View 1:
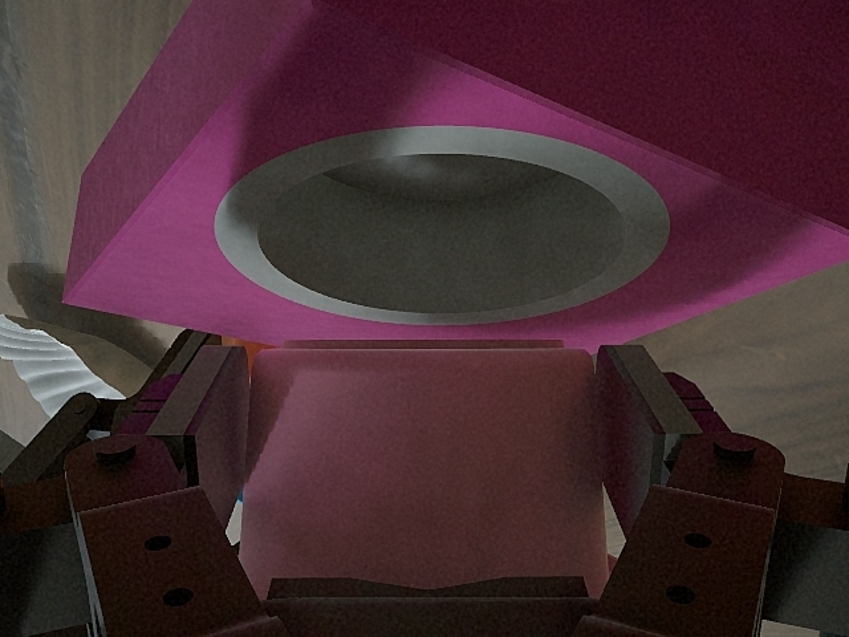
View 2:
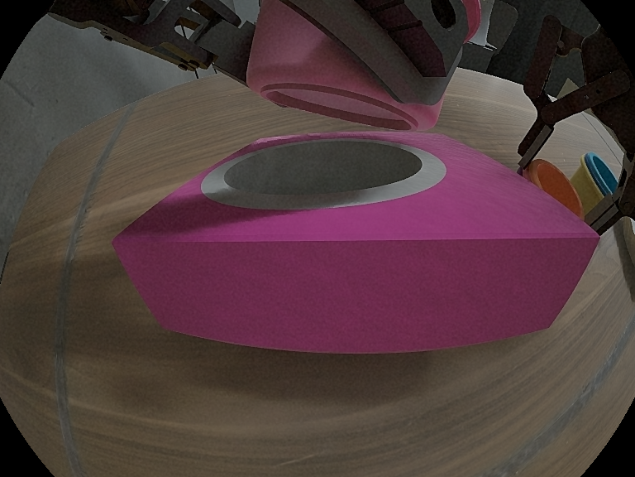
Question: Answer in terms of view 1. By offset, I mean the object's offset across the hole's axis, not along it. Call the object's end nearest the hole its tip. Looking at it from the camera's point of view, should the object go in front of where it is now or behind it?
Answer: front
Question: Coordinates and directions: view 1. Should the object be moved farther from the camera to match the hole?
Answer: No
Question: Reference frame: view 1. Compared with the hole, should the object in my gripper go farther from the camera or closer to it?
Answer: It should go closer to the camera.
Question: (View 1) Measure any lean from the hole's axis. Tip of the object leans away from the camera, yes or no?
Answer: No
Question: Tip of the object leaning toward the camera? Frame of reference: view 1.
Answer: Yes
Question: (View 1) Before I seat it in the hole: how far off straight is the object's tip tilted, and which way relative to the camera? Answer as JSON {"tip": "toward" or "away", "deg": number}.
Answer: {"tip": "toward", "deg": 19}
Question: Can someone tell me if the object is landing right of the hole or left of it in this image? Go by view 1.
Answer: It's landing left of it.
